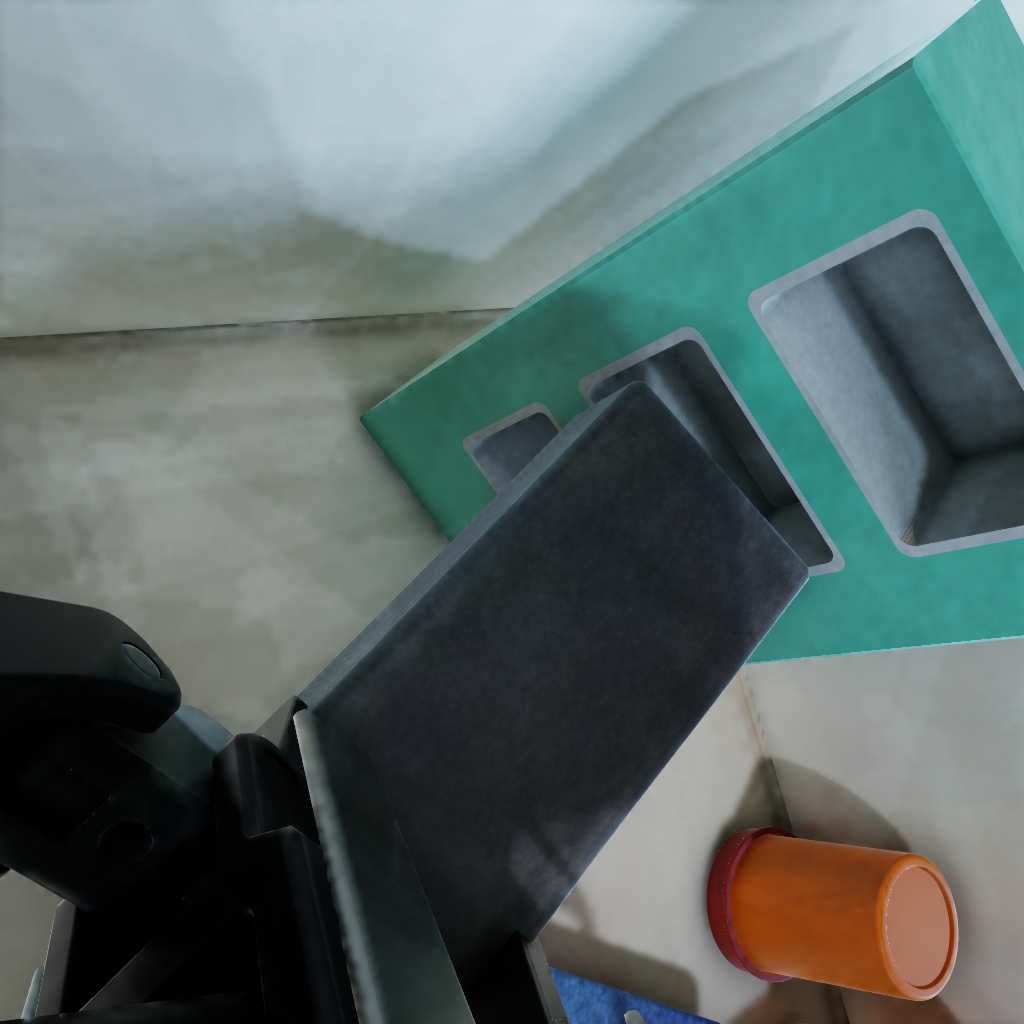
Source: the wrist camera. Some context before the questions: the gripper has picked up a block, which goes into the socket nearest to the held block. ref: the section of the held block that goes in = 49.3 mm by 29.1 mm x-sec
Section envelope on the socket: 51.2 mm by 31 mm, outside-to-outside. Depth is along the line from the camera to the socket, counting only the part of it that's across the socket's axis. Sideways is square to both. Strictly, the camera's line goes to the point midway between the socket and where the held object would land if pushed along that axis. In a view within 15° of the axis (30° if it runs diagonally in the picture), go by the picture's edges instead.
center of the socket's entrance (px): (706, 471)
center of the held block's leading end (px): (692, 487)
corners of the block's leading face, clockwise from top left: (578, 412), (644, 372), (819, 570), (732, 582)
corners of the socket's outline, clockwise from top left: (584, 389), (694, 335), (838, 561), (716, 584)
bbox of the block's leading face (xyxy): [578, 372, 819, 582]
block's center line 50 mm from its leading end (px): (524, 677)
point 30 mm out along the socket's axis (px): (626, 563)
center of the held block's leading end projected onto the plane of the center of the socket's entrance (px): (705, 472)
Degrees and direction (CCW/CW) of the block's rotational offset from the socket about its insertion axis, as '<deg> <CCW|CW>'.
7 CCW
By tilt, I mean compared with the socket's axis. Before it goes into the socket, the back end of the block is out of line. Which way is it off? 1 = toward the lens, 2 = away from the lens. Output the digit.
2
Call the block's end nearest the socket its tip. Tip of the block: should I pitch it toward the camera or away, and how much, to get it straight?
Away, 15°
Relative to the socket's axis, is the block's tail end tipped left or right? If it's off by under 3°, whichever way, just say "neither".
neither
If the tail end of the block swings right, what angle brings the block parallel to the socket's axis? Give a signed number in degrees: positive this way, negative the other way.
0
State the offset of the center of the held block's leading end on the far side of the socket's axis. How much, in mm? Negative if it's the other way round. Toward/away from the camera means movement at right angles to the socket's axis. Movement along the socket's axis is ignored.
+0.3
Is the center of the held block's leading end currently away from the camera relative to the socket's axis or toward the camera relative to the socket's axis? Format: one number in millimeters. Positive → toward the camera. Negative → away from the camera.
-0.3
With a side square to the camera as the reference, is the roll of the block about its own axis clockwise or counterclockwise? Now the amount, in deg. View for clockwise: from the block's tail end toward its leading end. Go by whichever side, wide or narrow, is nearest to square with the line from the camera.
clockwise, 16°
